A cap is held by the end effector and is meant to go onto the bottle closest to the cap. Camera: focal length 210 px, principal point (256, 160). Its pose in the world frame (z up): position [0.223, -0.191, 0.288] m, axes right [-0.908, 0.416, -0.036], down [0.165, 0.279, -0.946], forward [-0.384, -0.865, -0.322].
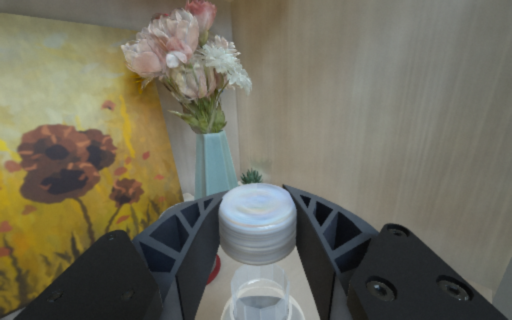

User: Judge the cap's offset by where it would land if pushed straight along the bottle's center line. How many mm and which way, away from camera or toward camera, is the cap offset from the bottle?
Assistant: 2.7 mm toward the camera.

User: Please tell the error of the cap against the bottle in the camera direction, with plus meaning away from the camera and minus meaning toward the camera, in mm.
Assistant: -2.7 mm

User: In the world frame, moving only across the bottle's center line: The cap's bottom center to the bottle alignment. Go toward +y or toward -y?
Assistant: -y

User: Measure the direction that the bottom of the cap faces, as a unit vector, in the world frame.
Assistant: [-0.02, -0.07, -1.00]

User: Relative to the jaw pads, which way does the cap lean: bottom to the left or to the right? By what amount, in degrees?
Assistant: 0.1° right

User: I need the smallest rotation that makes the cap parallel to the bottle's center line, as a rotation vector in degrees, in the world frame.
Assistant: [4, -1, 0]

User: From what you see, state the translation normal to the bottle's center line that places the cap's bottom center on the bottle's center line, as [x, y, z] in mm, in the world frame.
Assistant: [-1.0, -2.5, 0.0]

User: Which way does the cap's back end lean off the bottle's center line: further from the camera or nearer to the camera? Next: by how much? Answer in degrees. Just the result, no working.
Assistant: 4.0° nearer

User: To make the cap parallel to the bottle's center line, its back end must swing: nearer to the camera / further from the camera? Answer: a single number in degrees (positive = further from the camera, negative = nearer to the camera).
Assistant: 4.0

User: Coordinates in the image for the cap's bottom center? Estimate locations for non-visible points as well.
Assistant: (258, 233)

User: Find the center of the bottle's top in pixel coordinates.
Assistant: (260, 282)

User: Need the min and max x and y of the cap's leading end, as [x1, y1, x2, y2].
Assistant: [219, 210, 297, 266]

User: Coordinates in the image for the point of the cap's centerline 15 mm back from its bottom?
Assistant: (257, 210)

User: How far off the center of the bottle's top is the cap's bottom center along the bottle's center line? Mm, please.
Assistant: 36.8 mm

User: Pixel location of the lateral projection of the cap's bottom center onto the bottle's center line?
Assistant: (258, 230)

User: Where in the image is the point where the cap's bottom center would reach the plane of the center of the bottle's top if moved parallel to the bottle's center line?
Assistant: (260, 286)
